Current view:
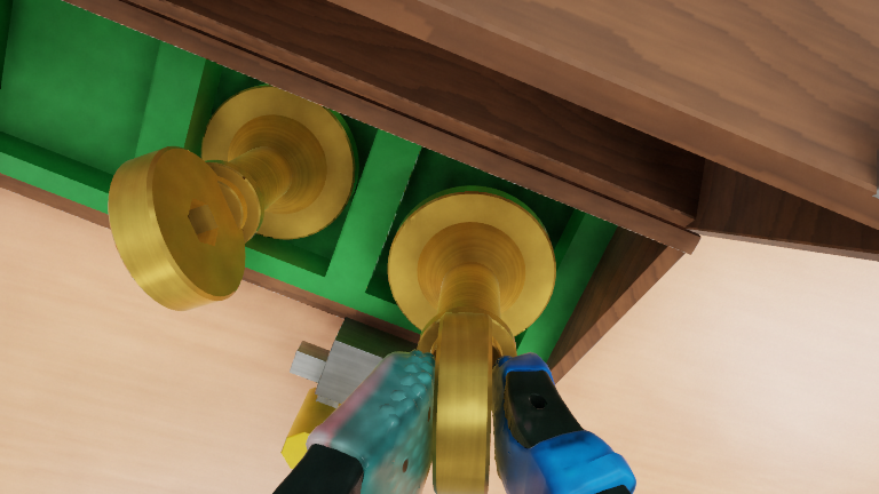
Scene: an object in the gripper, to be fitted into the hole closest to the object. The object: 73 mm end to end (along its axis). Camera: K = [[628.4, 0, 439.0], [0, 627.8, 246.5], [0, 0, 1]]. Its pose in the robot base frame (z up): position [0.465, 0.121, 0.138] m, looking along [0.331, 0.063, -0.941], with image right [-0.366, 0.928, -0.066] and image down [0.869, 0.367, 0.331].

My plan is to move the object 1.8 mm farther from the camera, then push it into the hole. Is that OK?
No. That move goes the wrong way. Move the object 1.8 mm closer to the camera. Then slide it straight in.

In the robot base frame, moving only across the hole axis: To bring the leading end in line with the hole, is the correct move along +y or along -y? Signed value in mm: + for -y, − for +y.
+0.5

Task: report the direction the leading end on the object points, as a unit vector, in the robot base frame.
[-0.01, 0.00, -1.00]

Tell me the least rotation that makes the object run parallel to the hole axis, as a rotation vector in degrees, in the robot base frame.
[0, -1, 0]

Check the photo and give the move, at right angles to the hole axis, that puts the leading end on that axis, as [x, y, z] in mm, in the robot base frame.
[-1.8, -0.5, 0.0]

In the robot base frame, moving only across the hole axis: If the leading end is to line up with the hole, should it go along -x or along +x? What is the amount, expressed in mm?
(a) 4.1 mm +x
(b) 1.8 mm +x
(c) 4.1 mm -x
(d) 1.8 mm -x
d

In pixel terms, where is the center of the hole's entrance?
(472, 251)

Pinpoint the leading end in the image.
(471, 264)

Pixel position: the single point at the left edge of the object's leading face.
(390, 259)

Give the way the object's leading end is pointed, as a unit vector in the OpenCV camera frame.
[0.07, -0.34, 0.94]

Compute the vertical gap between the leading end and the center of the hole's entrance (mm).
4.2 mm

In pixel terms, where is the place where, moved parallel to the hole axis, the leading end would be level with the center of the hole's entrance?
(471, 258)

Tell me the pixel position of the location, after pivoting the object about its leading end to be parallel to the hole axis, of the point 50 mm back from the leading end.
(466, 368)
